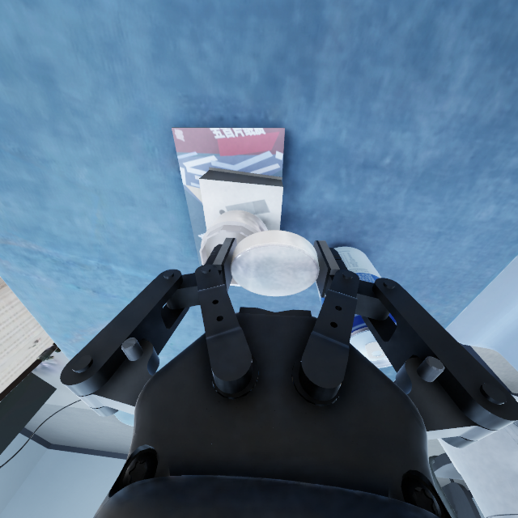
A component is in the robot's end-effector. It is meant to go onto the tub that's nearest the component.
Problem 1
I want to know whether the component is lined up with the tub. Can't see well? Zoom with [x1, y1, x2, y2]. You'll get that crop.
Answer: [140, 100, 400, 360]
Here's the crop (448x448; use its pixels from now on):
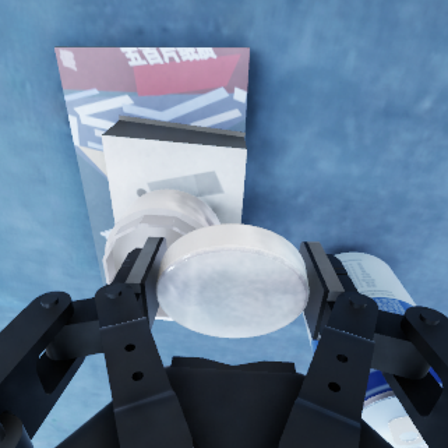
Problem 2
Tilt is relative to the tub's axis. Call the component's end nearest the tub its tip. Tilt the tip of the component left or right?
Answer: Right
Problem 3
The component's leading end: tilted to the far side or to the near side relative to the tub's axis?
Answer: Near side
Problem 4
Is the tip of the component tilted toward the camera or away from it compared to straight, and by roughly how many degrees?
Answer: Toward the camera, 16.2°
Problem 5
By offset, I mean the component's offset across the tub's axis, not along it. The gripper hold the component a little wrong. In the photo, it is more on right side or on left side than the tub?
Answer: Right side
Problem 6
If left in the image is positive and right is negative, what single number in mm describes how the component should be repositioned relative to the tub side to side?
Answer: +31 mm
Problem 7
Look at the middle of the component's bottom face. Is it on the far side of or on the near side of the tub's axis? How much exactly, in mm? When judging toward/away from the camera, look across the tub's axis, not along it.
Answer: Near side, 14 mm
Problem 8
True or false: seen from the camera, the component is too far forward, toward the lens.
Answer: True
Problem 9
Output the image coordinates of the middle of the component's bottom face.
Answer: [231, 276]
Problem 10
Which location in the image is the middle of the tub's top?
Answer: [159, 275]
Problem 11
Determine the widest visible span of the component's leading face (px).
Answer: 145 px
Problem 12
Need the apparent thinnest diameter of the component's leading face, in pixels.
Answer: 93 px
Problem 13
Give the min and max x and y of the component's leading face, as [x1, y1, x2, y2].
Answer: [160, 222, 305, 315]
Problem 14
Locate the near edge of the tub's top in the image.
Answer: [165, 223]
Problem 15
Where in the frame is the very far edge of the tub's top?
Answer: [153, 318]
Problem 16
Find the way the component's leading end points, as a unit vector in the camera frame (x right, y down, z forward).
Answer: [0.07, -0.76, 0.64]
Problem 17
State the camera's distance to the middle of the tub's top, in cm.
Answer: 15.4 cm
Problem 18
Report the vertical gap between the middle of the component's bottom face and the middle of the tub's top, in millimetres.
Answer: 10 mm
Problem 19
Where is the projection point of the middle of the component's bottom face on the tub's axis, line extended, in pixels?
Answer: [154, 288]
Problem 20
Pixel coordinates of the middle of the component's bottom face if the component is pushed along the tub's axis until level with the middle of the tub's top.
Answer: [231, 263]
